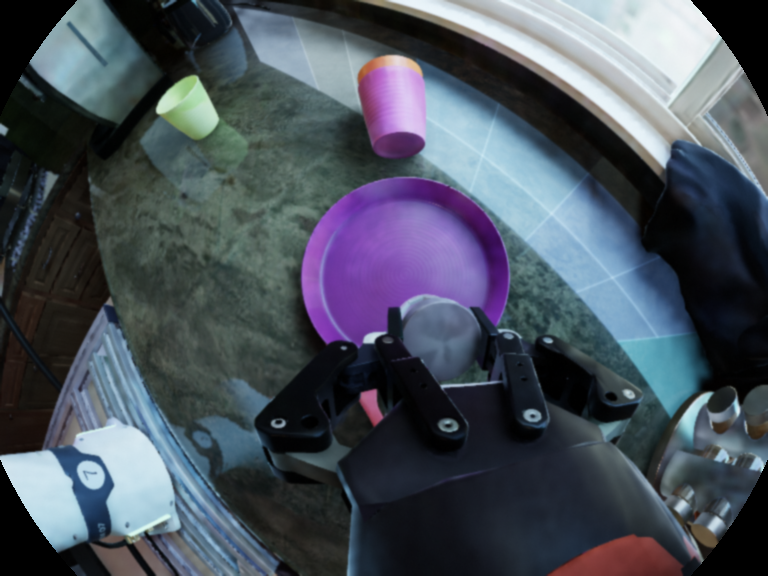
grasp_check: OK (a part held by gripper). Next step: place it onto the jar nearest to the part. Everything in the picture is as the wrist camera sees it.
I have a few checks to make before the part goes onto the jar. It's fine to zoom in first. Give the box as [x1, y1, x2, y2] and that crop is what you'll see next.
[370, 250, 540, 420]
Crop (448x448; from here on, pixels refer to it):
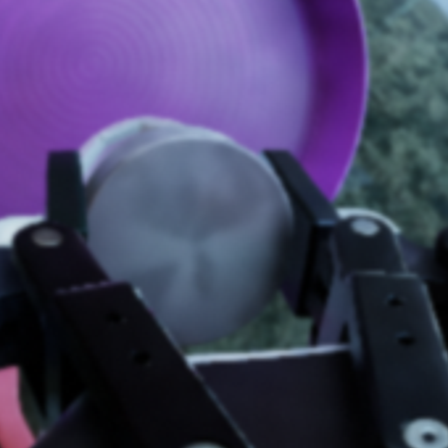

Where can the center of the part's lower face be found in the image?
x=176, y=226

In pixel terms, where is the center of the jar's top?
x=152, y=200

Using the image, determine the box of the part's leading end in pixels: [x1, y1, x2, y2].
[75, 126, 273, 320]

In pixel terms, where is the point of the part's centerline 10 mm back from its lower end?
x=185, y=238

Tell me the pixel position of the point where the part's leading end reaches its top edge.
x=179, y=125

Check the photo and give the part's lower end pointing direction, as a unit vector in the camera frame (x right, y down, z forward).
[0.00, -0.09, 1.00]

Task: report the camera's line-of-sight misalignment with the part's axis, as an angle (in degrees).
17.7

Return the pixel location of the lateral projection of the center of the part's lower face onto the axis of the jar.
x=154, y=197

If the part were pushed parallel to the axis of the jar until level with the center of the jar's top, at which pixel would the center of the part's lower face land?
x=173, y=227

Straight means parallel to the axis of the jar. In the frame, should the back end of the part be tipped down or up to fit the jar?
up

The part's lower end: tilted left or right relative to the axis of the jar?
left

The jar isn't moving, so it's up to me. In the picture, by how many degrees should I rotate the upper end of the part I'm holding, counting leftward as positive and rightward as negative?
4.7°

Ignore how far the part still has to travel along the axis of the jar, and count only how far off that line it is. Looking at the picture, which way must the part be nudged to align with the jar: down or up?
Up
